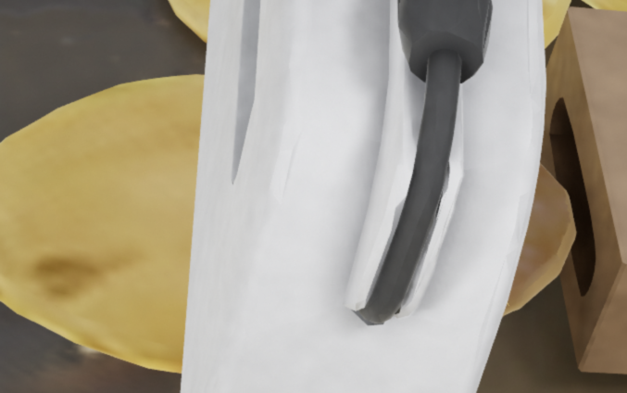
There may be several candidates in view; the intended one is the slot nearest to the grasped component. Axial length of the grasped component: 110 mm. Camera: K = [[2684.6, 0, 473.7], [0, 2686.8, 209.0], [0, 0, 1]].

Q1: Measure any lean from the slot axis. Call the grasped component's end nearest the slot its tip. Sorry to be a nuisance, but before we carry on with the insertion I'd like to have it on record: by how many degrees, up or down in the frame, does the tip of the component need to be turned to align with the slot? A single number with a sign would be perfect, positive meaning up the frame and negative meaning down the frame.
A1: -3°
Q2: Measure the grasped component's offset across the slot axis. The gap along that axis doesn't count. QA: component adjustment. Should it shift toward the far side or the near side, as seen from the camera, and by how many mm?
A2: Far side, 5 mm
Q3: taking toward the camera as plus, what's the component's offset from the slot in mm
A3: +5 mm
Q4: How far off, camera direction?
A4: 5 mm too close to the camera.
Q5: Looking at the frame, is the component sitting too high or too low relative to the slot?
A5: Too low
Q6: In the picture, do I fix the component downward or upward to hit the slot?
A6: Fix it upward in the picture.
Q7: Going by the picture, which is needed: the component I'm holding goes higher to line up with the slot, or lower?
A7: higher
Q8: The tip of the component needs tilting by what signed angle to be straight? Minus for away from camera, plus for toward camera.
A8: -4°
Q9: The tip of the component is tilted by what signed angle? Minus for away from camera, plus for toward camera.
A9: +4°
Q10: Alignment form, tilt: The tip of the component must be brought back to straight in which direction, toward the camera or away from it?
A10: The tip must be brought back 4° away from the camera.
